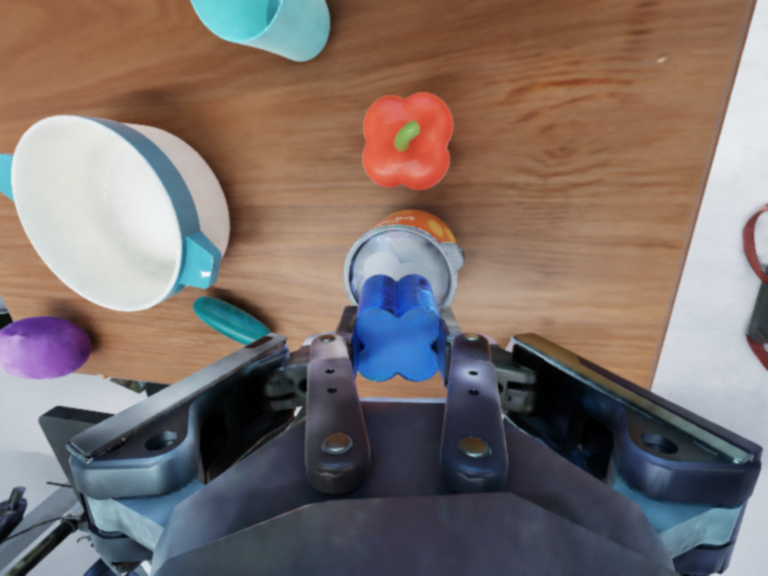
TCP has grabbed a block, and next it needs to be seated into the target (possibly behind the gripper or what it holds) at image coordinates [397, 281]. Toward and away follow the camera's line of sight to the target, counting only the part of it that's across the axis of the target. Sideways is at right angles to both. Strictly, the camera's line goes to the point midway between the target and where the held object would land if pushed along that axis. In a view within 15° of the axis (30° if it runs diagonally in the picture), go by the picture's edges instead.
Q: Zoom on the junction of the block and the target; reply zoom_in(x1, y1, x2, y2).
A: zoom_in(340, 210, 540, 410)
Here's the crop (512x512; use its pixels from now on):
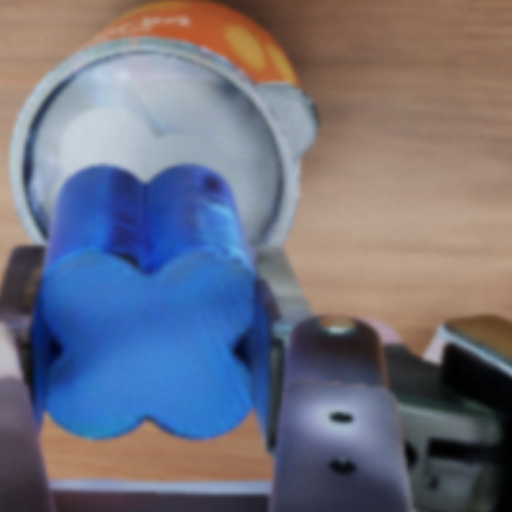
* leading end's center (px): (144, 246)
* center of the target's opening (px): (148, 183)
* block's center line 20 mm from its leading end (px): (146, 292)
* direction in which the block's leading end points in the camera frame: [0.02, -0.38, 0.92]
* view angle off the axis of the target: 23°
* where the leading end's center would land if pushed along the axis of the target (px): (157, 219)
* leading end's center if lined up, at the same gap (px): (134, 209)

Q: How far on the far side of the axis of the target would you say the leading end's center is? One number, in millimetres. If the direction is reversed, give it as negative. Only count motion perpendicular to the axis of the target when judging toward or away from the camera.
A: 6.7
